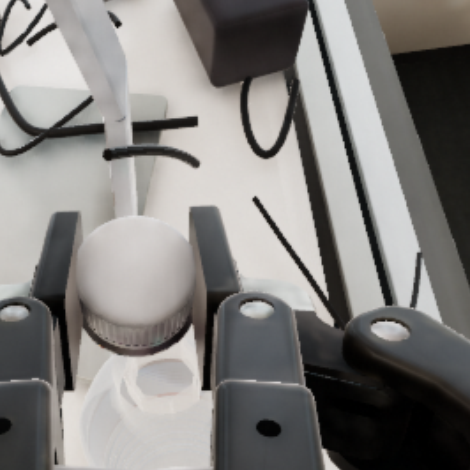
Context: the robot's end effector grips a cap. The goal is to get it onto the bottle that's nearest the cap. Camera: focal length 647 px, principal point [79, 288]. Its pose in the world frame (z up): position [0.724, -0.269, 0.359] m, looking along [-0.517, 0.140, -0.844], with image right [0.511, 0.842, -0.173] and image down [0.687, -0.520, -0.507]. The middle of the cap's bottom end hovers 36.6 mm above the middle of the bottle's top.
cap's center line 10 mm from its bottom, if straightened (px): [131, 277]
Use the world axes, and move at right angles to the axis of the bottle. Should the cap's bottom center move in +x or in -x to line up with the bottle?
+x
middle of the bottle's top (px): [162, 367]
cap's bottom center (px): [135, 300]
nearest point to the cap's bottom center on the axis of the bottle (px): [151, 301]
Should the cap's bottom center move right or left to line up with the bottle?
right
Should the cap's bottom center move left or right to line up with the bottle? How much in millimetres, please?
right, 3 mm
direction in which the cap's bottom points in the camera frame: [0.09, 0.42, 0.90]
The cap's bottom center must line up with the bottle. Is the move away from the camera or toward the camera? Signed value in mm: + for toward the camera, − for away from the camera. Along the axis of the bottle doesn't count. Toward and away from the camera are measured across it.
1
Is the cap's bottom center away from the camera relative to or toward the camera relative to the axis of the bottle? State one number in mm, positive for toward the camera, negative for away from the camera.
-1
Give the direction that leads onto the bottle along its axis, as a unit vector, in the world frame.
[0.00, 0.00, -1.00]
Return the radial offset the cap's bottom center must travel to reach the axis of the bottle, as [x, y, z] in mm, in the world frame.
[2.4, 2.7, 0.0]
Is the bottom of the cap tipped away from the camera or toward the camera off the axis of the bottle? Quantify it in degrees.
away, 6.4°
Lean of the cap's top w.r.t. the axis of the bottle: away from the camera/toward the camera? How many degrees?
toward, 6.4°
